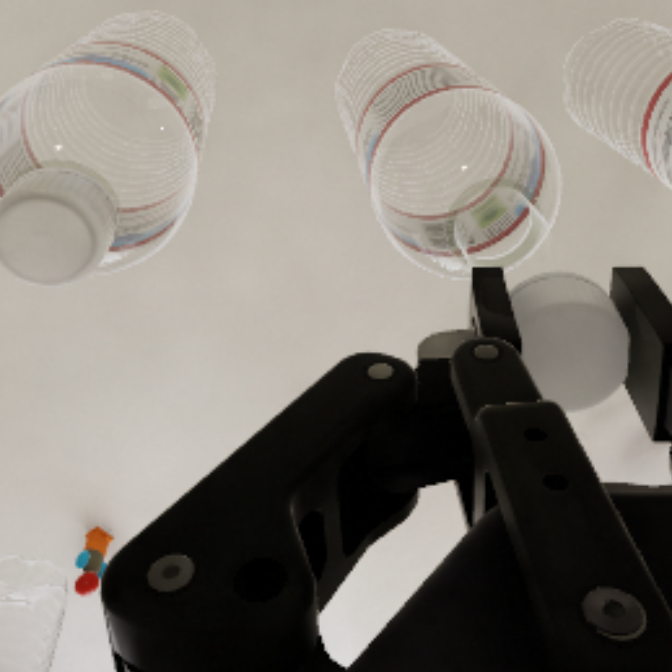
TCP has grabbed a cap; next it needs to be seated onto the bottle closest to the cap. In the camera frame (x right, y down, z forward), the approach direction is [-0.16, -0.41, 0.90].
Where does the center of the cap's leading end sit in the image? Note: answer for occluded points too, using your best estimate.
(554, 327)
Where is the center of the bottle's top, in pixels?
(494, 225)
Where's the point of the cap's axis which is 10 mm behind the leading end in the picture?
(563, 348)
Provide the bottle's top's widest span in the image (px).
100 px
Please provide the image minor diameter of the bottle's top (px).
86 px
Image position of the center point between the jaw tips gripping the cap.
(553, 303)
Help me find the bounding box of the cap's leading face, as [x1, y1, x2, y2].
[493, 271, 617, 380]
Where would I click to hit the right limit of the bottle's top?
(542, 222)
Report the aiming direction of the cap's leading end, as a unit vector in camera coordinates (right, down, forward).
[0.04, -0.33, 0.94]
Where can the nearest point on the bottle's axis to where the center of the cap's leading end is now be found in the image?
(564, 319)
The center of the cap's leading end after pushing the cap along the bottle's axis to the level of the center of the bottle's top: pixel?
(487, 232)
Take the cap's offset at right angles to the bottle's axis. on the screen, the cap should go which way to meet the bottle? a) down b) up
b
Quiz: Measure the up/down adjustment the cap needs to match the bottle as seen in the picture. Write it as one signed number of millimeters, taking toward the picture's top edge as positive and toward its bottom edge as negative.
+1.9 mm
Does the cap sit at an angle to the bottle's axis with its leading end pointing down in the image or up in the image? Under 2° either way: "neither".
Down
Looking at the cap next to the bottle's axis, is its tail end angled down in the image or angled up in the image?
Up
